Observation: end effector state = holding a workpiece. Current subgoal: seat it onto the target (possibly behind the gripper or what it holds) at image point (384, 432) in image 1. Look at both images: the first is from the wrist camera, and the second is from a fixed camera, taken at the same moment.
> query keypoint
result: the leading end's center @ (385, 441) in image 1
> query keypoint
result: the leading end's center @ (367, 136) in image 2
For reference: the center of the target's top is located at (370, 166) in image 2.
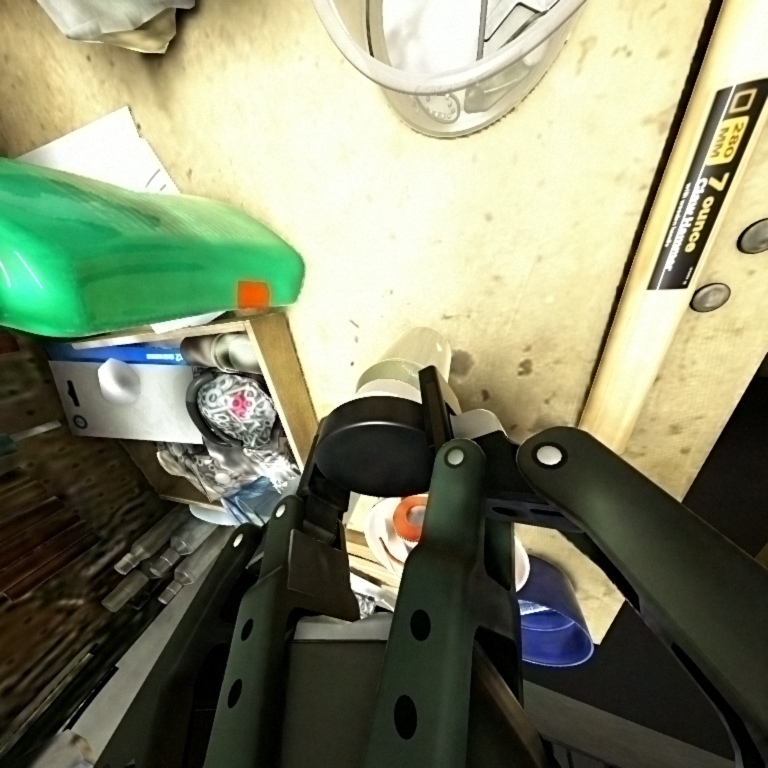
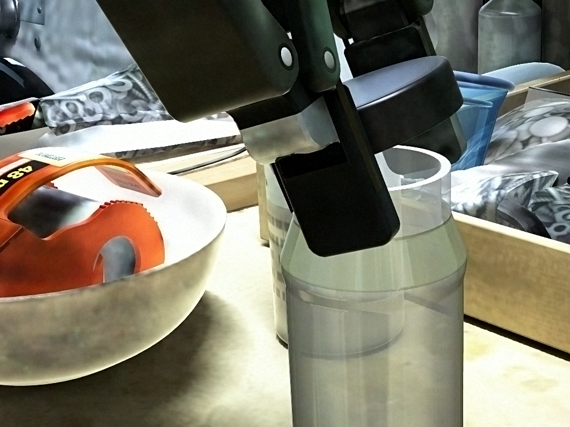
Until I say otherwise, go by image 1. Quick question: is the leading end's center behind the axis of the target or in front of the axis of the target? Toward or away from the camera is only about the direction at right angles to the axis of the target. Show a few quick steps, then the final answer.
Image 1: leading end at (385, 441), target at (384, 432)
Image 2: leading end at (367, 136), target at (370, 166)
Let g be the gap along the axis, d the offset away from image 1's camera, and s the offset to the right in image 1
s ≈ 1.8 mm
In image 1 it looks 2.9 mm out along the axis: 0.65 g + 0.76 d - 0.01 s = 2.9
In image 2 it looks 7.6 mm out along the axis: 0.96 g + 0.29 d - 0.08 s = 7.6
Solving: g = 9.3 mm, d = -4.1 mm
=> In front
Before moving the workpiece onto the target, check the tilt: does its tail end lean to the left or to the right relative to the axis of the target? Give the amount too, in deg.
17° right
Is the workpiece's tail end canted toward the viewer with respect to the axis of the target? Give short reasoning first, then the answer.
Leading end at (385, 441)
10 mm back along its center line: (383, 464)
If it were straight, that would be at (377, 458)
The difference has a component of 3.2 px away from the viewer
At about 1.97 px/mm, that's 3.2 / 1.97 = 1.6 mm
Its tail end leans asin(1.6 / 10) = 9° that way, so its leading end points toward the viewer
=> No
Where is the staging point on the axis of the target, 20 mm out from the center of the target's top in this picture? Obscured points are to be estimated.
(368, 465)
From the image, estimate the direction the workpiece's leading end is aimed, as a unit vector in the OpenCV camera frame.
[0.06, -0.66, 0.75]
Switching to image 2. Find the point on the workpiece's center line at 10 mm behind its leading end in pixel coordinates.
(352, 98)
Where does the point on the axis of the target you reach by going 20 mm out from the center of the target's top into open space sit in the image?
(368, 89)
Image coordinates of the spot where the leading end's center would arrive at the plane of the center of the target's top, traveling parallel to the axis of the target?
(368, 172)
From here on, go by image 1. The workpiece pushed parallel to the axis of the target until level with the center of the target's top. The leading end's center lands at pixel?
(391, 427)
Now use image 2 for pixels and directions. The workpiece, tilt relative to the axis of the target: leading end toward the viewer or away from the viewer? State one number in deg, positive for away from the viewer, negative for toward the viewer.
-5
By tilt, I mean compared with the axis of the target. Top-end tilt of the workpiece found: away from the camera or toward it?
The top end is tilted 5° away from the camera.
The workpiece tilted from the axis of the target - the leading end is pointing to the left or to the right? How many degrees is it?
19° right
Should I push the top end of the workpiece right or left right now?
Right
